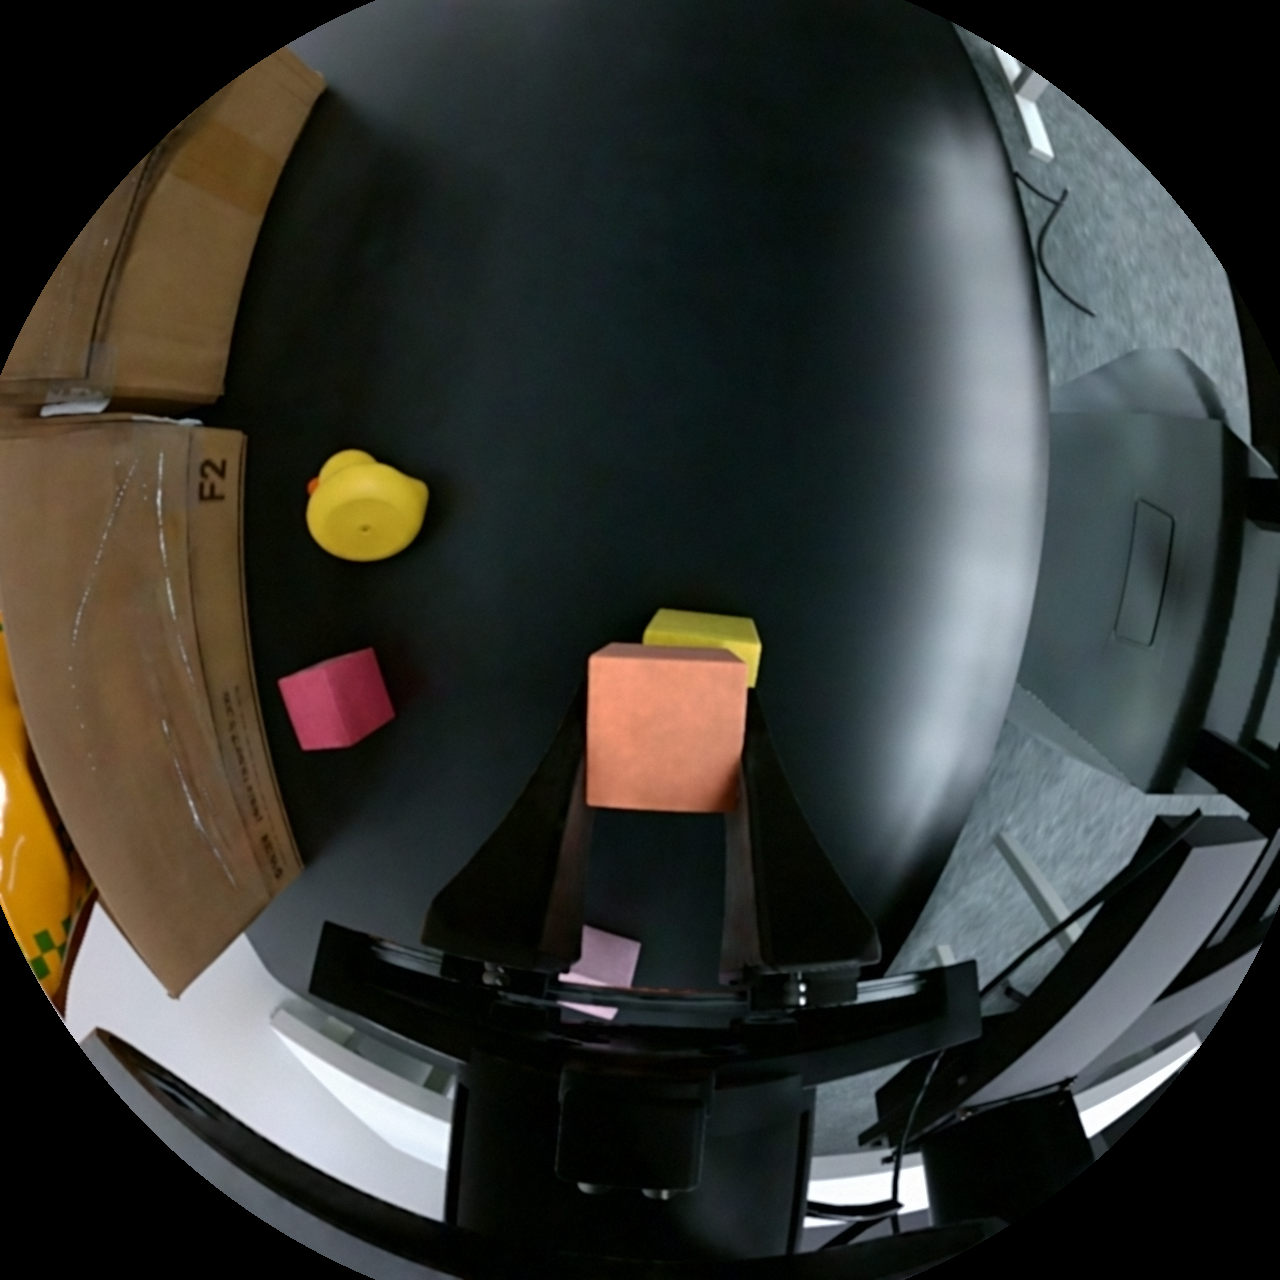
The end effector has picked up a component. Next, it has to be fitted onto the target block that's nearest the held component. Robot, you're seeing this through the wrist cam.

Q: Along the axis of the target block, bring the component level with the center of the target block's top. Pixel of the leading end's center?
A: [669, 697]
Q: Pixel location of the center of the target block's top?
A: [694, 692]
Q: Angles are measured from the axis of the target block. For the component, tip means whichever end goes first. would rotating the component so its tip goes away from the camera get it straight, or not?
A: no
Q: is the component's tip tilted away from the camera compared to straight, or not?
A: yes
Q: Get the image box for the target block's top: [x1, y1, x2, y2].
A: [633, 629, 761, 750]
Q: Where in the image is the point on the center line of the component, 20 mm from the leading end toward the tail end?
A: [666, 722]
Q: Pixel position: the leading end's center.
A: [666, 705]
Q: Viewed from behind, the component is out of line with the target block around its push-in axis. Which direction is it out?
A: Counterclockwise
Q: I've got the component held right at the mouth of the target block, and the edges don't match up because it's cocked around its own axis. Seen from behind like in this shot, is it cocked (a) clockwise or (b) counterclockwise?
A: b
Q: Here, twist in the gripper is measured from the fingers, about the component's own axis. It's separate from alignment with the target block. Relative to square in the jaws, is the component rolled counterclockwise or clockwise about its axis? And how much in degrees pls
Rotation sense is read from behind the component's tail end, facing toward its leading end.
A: 0 deg
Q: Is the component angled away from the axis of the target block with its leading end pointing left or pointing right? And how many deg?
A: 4 deg left
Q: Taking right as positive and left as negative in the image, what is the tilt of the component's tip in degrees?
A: -4°
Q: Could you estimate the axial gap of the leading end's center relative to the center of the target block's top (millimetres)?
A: 6.2
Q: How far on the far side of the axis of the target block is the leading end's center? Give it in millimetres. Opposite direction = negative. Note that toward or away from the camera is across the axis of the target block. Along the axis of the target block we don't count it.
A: +3.7
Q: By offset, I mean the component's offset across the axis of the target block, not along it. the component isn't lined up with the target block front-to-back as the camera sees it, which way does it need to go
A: forward, toward the camera
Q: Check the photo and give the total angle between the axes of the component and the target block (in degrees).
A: 12
